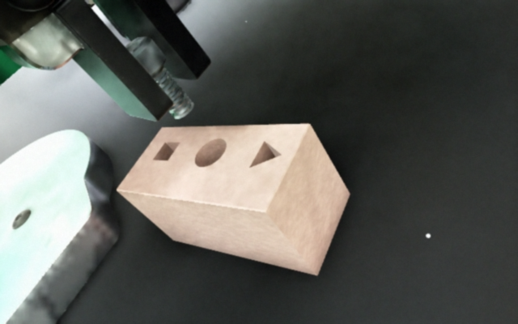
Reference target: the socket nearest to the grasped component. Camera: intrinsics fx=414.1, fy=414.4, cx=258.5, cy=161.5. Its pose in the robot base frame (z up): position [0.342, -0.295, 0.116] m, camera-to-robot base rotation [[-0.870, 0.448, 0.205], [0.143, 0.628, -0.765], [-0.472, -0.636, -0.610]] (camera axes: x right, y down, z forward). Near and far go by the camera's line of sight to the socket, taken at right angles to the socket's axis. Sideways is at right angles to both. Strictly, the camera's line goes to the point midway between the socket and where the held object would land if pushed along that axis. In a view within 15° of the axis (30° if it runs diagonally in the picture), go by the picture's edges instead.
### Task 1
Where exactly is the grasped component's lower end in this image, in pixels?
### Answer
(183, 110)
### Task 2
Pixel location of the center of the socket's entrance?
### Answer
(210, 152)
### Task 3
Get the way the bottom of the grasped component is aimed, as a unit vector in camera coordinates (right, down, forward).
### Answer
[0.49, 0.65, 0.59]
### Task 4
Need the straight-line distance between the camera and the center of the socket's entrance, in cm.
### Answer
14.7 cm
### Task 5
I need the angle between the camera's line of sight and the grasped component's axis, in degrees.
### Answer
66
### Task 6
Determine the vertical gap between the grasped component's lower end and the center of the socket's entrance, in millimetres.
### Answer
20.0
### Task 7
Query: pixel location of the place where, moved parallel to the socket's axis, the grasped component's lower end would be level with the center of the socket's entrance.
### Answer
(217, 151)
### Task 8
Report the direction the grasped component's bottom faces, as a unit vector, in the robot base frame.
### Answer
[-0.01, 0.03, -1.00]
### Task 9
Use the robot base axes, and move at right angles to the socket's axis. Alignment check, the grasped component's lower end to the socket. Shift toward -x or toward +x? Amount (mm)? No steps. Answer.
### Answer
2.7 mm +x
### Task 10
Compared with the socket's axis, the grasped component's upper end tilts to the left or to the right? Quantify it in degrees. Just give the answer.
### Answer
0 degrees
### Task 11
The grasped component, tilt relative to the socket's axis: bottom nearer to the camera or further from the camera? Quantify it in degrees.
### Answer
2 degrees nearer
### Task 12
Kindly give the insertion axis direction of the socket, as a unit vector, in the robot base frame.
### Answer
[0.00, 0.00, -1.00]
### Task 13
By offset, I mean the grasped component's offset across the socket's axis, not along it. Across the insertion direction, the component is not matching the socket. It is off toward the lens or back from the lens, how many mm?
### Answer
Toward the lens, 2.2 mm.
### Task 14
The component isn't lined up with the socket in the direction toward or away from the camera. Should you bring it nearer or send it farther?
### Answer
Farther
